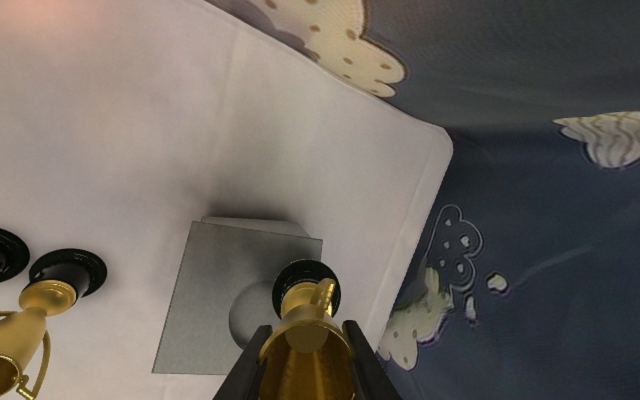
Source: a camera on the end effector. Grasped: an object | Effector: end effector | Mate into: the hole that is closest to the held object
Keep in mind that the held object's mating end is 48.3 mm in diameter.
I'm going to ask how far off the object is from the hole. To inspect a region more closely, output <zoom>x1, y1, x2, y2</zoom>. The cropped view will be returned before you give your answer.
<zoom>180, 130, 450, 400</zoom>
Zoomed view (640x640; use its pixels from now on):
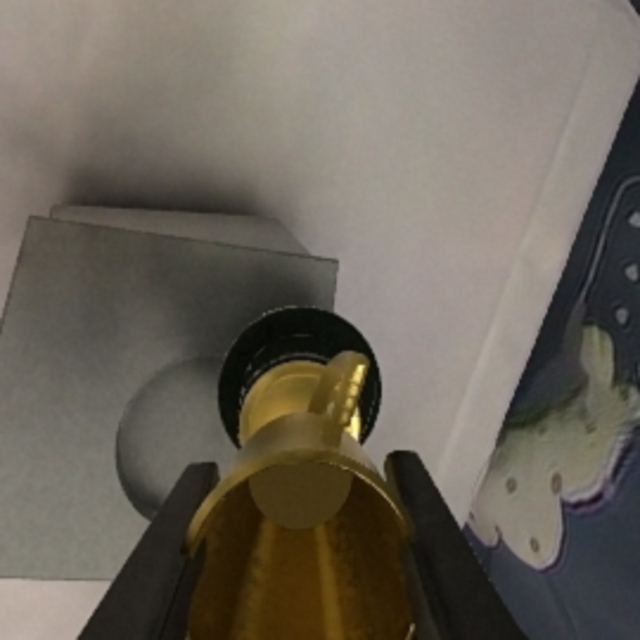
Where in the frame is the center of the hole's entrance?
(203, 439)
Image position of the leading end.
(300, 389)
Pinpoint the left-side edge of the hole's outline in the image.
(115, 444)
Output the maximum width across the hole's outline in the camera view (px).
186
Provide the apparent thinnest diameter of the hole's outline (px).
164
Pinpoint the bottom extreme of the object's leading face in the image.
(298, 476)
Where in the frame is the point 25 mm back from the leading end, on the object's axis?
(300, 415)
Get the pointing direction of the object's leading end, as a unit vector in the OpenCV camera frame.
[-0.06, 0.14, 0.99]
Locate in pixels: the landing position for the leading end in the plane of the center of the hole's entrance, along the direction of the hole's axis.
(288, 379)
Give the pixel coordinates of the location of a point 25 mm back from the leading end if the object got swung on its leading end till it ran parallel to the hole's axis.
(317, 403)
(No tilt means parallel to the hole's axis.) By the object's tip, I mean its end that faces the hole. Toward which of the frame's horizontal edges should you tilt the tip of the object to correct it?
Toward the bottom edge
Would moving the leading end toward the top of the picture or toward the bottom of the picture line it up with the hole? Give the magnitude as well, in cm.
1.71 cm down
